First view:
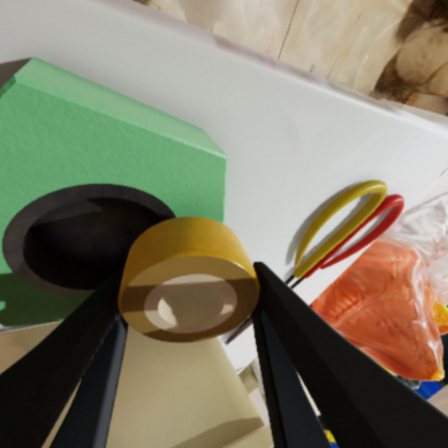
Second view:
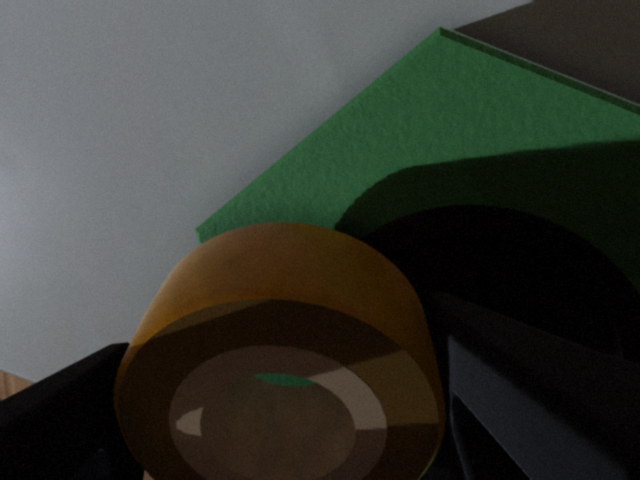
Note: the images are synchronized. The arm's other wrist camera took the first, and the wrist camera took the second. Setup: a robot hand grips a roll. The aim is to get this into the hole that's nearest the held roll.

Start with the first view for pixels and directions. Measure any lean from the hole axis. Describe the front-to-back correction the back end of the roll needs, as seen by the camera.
Leaning away from the camera

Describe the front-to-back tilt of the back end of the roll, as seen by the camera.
Leaning toward the camera

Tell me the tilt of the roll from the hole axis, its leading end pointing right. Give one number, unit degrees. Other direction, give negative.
13.5

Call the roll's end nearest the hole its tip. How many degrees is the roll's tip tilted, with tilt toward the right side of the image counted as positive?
13.5°

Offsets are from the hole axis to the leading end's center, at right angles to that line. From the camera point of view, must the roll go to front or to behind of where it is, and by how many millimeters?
To front, 7.9 mm

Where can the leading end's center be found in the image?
(188, 263)

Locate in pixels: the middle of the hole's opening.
(105, 250)

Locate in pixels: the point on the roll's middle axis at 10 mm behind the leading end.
(189, 284)

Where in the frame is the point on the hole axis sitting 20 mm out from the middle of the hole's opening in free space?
(108, 303)

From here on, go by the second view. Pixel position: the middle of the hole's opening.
(468, 363)

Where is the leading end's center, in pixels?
(290, 339)

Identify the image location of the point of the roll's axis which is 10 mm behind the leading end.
(284, 384)

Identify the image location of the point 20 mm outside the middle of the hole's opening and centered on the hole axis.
(461, 448)

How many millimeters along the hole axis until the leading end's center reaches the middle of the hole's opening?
8.7 mm

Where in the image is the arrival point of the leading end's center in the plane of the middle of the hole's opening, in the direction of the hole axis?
(307, 314)

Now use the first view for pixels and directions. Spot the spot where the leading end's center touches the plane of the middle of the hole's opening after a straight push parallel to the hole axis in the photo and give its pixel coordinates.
(181, 246)

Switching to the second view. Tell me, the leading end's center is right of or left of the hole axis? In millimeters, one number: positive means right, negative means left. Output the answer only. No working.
-27.8

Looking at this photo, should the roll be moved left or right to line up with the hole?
It should be moved right.
